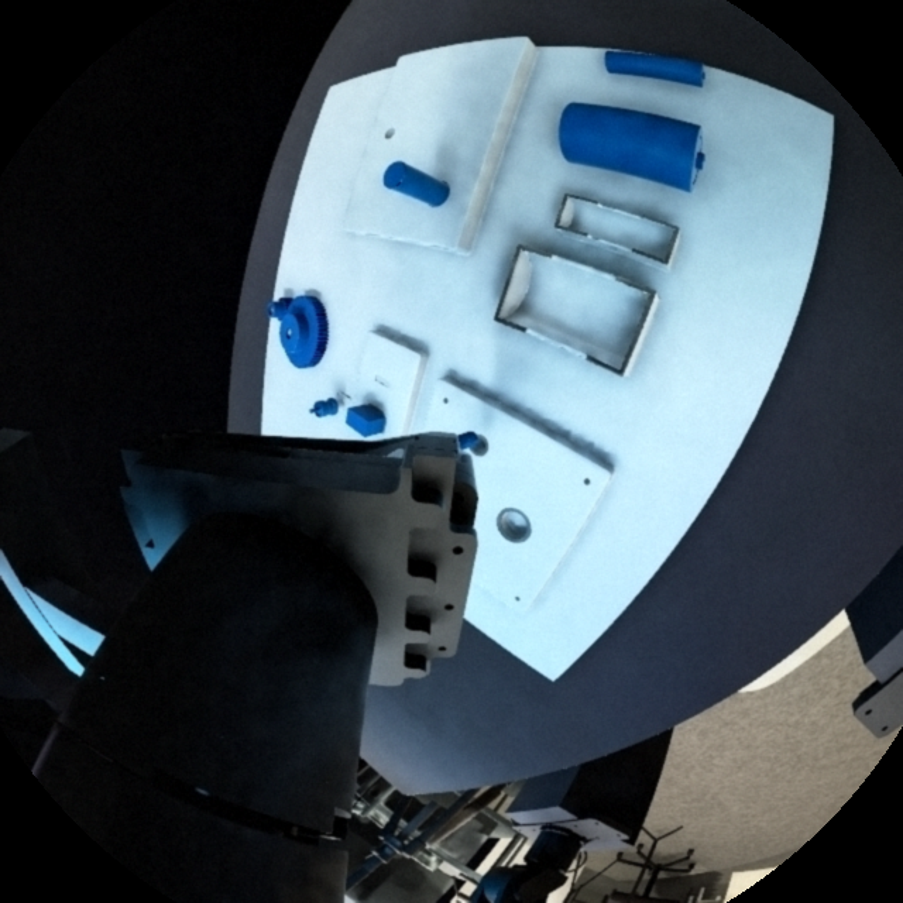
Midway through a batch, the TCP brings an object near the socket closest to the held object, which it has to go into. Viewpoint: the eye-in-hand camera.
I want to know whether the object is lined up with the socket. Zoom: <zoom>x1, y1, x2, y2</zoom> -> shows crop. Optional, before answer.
<zoom>430, 340, 580, 490</zoom>
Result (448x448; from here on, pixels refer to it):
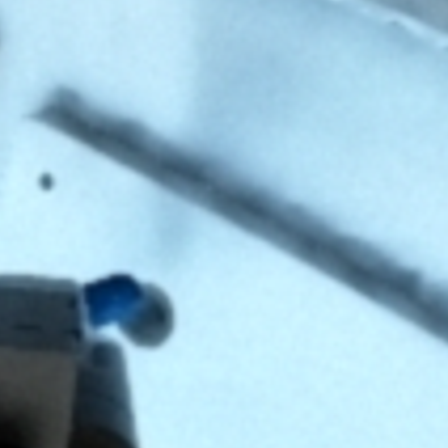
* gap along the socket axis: 0.0109 m
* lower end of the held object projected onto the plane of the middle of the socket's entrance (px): [157, 282]
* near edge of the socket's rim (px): [163, 307]

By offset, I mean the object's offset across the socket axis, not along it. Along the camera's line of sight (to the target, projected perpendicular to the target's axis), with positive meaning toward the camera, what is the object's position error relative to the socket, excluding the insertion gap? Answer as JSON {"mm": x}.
{"mm": 5.4}

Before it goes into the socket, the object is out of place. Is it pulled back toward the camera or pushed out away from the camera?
Pulled back
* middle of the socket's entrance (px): [144, 315]
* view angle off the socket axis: 35°
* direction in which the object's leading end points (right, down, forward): [0.67, -0.25, 0.69]

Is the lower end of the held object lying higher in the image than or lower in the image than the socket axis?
higher

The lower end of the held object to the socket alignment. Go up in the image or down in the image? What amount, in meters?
0.0047 m down
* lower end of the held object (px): [125, 294]
